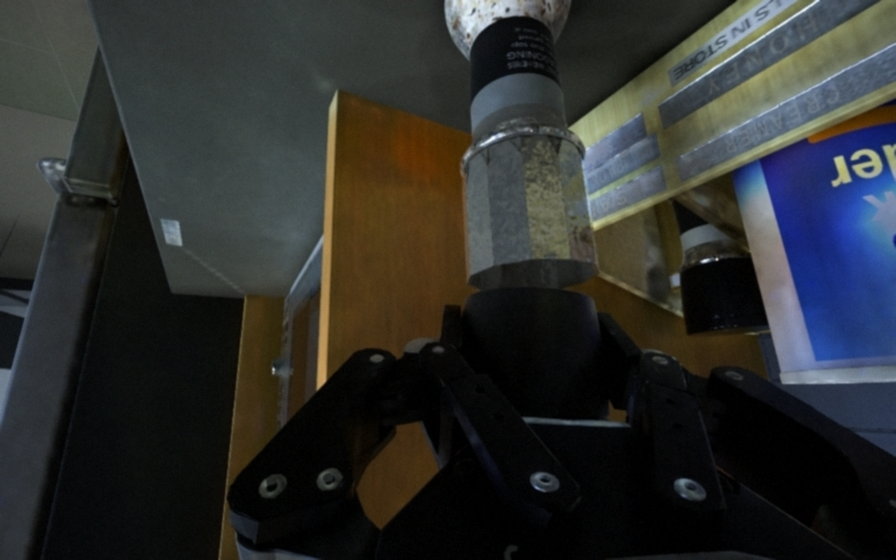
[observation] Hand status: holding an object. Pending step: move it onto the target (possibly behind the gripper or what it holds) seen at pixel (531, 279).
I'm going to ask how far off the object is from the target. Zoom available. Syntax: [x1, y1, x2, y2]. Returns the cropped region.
[400, 180, 660, 440]
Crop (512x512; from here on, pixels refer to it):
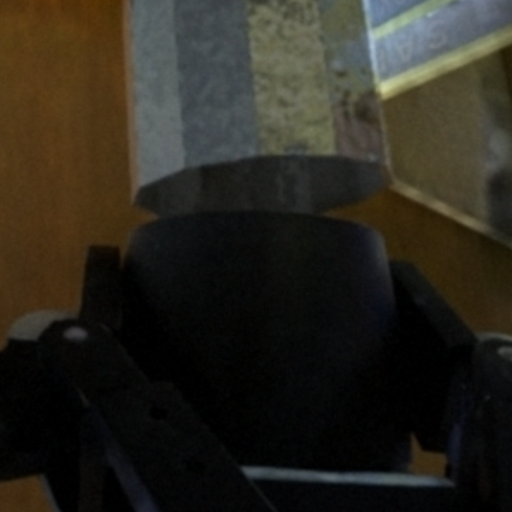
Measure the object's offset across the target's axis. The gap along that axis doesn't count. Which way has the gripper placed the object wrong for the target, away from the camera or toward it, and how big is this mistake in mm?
Away from the camera, 9.8 mm.
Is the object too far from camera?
Yes
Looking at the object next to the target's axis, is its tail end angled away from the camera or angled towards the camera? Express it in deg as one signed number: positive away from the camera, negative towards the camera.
0
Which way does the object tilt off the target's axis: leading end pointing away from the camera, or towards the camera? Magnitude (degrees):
0 degrees
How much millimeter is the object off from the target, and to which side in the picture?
2.4 mm to the left
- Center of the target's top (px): (259, 195)
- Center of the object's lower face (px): (251, 238)
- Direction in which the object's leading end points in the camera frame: [0.05, -0.97, 0.25]
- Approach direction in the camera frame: [-0.04, -0.96, 0.27]
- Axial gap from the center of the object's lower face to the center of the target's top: 6.2 mm
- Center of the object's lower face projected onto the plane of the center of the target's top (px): (248, 209)
